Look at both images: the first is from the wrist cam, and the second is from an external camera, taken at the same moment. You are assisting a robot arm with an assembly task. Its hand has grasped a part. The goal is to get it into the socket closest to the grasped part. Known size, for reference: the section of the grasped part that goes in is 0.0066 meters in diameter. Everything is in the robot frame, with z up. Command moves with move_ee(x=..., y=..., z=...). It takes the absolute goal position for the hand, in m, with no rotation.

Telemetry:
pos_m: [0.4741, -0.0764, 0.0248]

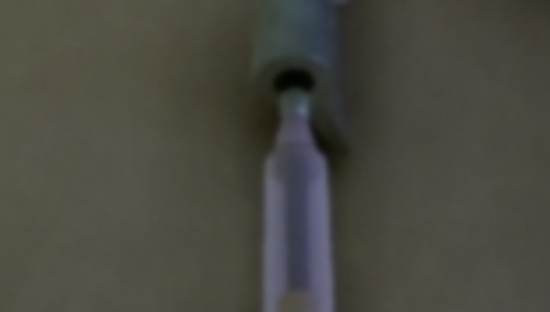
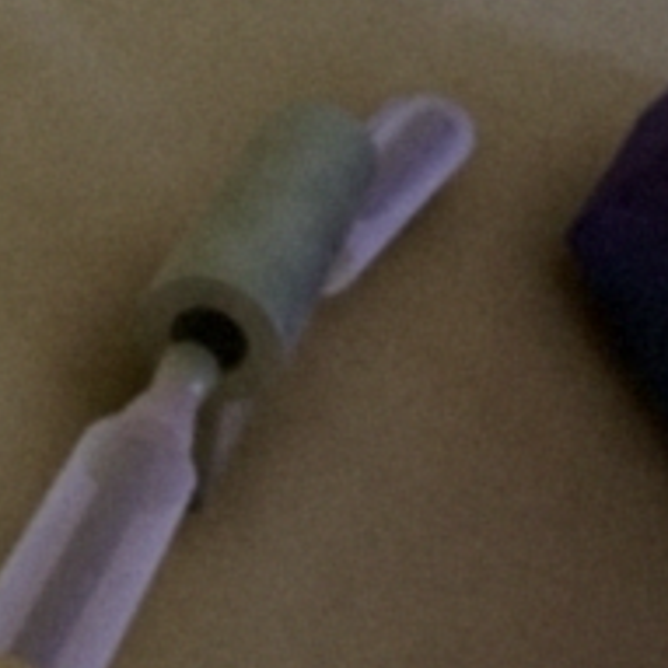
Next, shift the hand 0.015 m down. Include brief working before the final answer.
Now at [0.4741, -0.0764, 0.0248]
Move by [0.0000, 0.0000, -0.0150]
x: 0.4741 + 0.0000 = 0.4741
y: -0.0764 + 0.0000 = -0.0764
z: 0.0248 - 0.0150 = 0.0098
Answer: move_ee(x=0.4741, y=-0.0764, z=0.0098)
